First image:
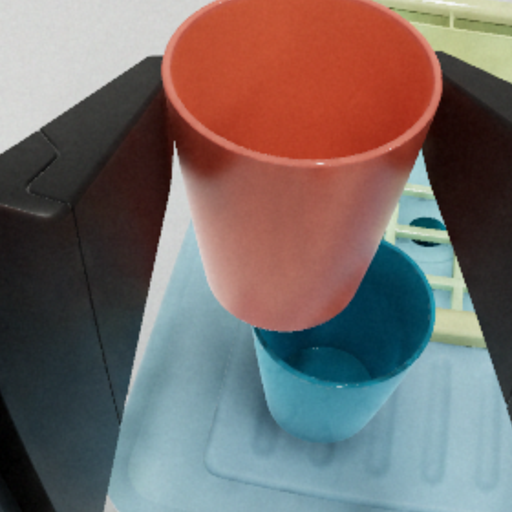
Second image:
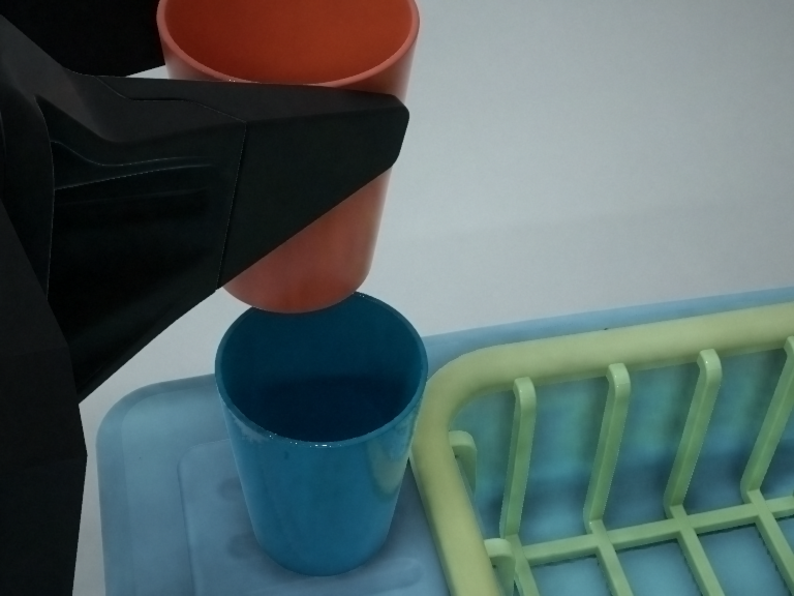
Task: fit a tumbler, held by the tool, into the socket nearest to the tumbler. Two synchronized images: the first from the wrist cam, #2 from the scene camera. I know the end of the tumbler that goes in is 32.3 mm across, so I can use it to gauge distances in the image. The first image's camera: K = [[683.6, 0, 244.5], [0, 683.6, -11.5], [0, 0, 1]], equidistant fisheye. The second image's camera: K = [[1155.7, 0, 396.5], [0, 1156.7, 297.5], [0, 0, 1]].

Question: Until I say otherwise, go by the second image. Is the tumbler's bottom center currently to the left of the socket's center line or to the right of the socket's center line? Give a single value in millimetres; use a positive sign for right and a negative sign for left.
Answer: -5.4

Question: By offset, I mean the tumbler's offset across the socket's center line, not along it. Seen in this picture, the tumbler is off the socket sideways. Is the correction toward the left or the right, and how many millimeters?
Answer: Toward the right, 5.4 mm

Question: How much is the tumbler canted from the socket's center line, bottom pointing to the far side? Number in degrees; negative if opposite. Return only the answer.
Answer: 1

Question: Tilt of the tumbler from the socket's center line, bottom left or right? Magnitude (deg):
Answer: Left, 1 degree

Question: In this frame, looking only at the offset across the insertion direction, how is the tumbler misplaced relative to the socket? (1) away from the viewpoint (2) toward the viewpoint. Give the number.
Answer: 1
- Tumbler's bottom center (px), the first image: (283, 266)
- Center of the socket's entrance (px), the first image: (343, 303)
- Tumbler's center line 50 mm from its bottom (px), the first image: (301, 76)
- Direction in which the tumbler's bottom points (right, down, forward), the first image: [-0.02, 0.84, 0.55]
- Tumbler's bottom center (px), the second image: (291, 256)
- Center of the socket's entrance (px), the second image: (322, 361)
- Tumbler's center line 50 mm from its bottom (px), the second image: (289, 28)
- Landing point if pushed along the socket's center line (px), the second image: (293, 314)
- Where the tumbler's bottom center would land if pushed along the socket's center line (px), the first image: (280, 305)
